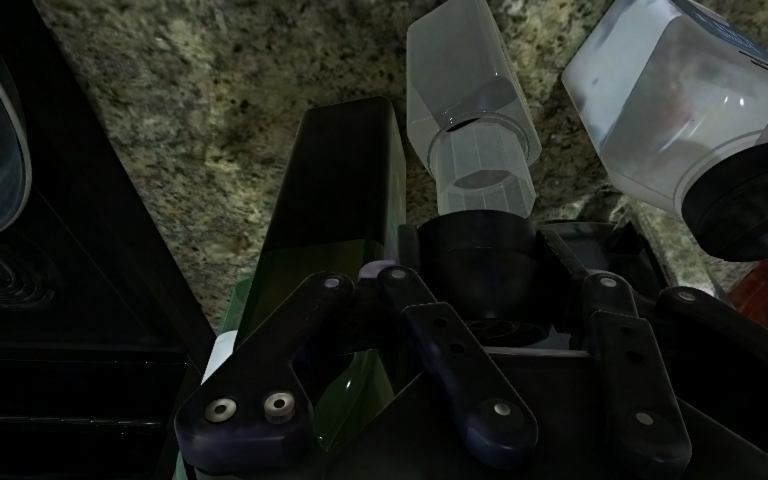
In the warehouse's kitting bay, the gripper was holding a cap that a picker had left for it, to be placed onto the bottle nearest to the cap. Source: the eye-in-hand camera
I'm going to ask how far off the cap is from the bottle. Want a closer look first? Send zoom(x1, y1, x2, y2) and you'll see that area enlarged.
zoom(250, 80, 540, 370)
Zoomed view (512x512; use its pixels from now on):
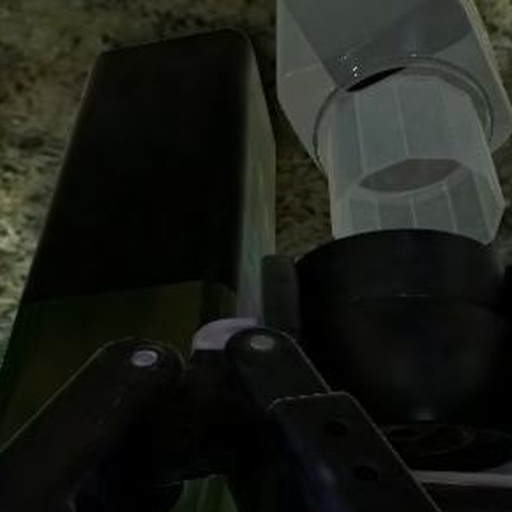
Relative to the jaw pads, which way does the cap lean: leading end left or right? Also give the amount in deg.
Left, 1°
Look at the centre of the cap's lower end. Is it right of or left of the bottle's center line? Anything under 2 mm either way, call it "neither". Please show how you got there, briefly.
Leading end at (392, 280), bottle at (416, 220)
Gap along the axis ≈ 22.2 mm
Pushed straight on, it lands at (382, 213)
Its miss has a component of 32.7 px left
Scale that way ≈ 4.22 px/mm
Offset = 32.7 / 4.22 = 7.7 mm
Final answer: Left
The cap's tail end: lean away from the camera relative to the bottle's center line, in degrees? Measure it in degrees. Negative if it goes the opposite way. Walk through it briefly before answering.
If it were straight, the cap would be seen about 48° from end-on
It's seen about 64° from end-on
Its tail end leans 64 - 48 = 16° away from the camera, so its leading end points toward the camera
Final answer: 16
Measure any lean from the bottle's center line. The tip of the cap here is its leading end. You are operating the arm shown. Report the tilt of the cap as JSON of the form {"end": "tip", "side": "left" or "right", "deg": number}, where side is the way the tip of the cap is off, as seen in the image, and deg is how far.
{"end": "tip", "side": "right", "deg": 4}
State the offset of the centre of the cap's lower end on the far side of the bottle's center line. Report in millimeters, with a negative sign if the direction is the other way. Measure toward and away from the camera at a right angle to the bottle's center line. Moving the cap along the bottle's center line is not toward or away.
-4.2
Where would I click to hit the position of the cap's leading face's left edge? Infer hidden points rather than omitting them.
(288, 290)
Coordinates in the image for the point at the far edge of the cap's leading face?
(402, 320)
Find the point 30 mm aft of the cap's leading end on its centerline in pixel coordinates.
(401, 411)
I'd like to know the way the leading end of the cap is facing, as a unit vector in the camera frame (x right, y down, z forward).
[0.02, -0.90, 0.44]
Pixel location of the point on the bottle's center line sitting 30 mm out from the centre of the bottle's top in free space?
(433, 314)
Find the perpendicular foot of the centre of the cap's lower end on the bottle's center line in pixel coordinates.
(429, 287)
